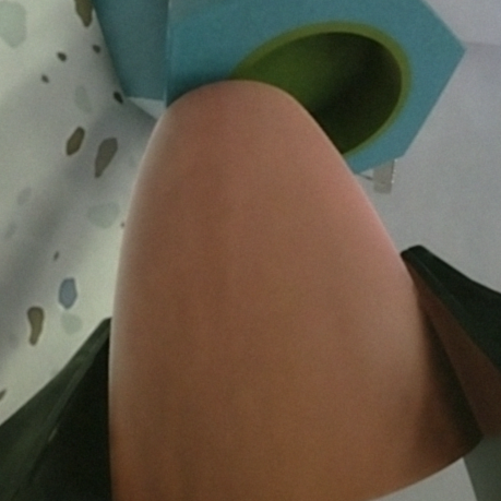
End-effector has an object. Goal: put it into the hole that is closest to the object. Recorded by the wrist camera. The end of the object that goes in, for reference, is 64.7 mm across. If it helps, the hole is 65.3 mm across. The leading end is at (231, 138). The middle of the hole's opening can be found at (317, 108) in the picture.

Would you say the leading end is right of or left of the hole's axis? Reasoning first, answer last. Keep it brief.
Leading end at (231, 138), hole at (317, 108)
Gap along the axis ≈ 6.5 mm
Pushed straight in, it lands at (228, 124)
Its miss has a component of 90.4 px left
Scale that way ≈ 2.86 px/mm
Offset = 90.4 / 2.86 = 31.6 mm
Answer: Left

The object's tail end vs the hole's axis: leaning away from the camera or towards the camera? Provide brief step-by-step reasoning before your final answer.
Leading end at (231, 138)
50 mm back along its center line: (255, 275)
If it were straight, that would be at (257, 277)
The difference has a component of 2.6 px towards the camera
At about 1.45 px/mm, that's 2.6 / 1.45 = 1.8 mm
Its tail end leans asin(1.8 / 50) = 2° that way, so its leading end points away from the camera
Answer: Towards

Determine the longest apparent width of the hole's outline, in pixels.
182 px

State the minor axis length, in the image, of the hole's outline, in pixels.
124 px

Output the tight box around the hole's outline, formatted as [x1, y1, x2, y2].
[226, 32, 401, 165]

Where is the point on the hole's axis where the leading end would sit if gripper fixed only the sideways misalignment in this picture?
(323, 121)
